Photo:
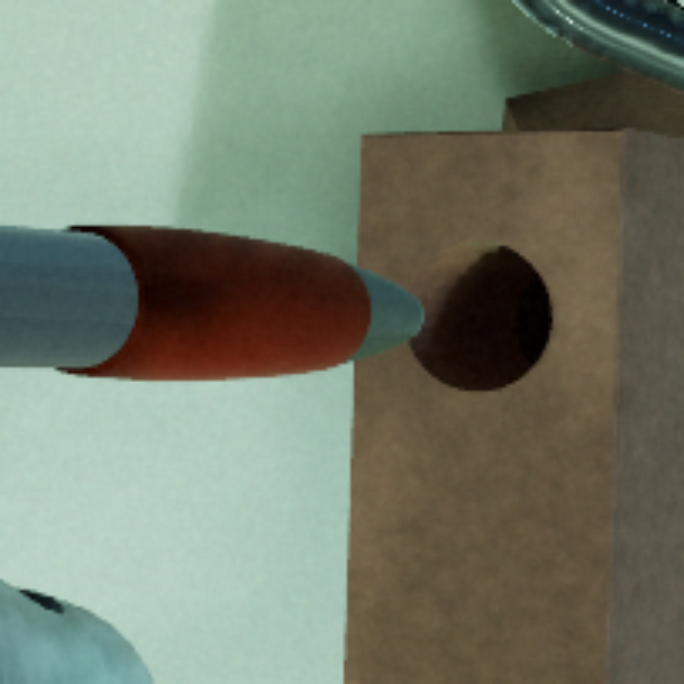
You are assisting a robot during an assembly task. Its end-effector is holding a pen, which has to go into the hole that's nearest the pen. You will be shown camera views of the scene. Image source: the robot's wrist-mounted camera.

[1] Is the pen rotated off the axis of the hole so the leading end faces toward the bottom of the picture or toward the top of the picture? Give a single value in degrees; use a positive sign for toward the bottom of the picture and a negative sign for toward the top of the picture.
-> 0
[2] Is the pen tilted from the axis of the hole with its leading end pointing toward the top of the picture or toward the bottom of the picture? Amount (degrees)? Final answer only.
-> 0°
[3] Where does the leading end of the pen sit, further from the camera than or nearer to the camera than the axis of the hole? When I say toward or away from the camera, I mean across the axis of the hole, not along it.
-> nearer
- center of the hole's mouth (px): (476, 316)
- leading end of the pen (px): (402, 316)
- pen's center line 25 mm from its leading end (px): (272, 309)
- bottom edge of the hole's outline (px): (472, 392)
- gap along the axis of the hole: 28 mm
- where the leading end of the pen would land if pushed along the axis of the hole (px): (525, 322)
